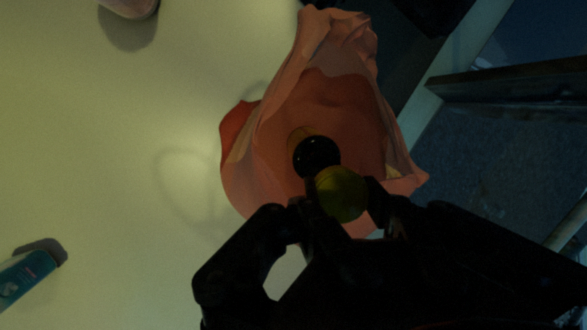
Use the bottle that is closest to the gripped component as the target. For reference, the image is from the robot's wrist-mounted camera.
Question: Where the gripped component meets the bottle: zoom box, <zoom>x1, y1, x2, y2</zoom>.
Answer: <zoom>280, 120, 390, 230</zoom>
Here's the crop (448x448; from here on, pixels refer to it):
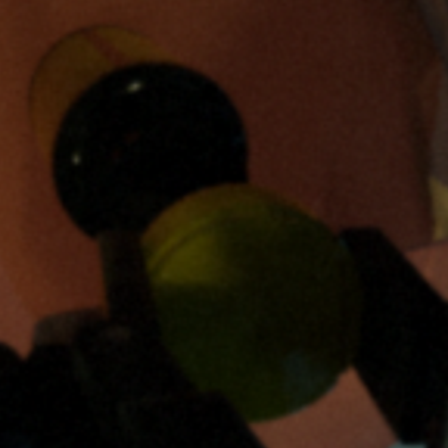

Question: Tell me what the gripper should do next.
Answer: Tilt the gripped component's rear end 5.0° to the right and 2.3° toward the top of the picture, pivoting on its leading end. Shift the gripped component 2.5 mm to the left and 6.8 mm toward the top of the picture. Then slide it straight on.

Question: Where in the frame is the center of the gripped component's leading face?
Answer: (233, 284)

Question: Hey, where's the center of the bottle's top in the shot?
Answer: (177, 194)

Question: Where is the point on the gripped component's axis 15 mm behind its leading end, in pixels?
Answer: (251, 322)

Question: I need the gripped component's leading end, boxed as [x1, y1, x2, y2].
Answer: [127, 184, 339, 377]

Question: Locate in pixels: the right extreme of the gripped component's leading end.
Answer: (339, 284)

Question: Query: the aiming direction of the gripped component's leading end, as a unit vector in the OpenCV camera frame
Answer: [-0.02, -0.33, 0.95]

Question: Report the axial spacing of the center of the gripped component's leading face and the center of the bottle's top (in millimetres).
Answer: 34.8 mm

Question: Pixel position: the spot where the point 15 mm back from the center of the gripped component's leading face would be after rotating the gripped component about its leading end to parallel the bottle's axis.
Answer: (259, 319)

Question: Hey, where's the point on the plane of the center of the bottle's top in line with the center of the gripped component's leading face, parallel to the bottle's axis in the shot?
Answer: (187, 223)

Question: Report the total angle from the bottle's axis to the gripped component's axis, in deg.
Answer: 5.5°
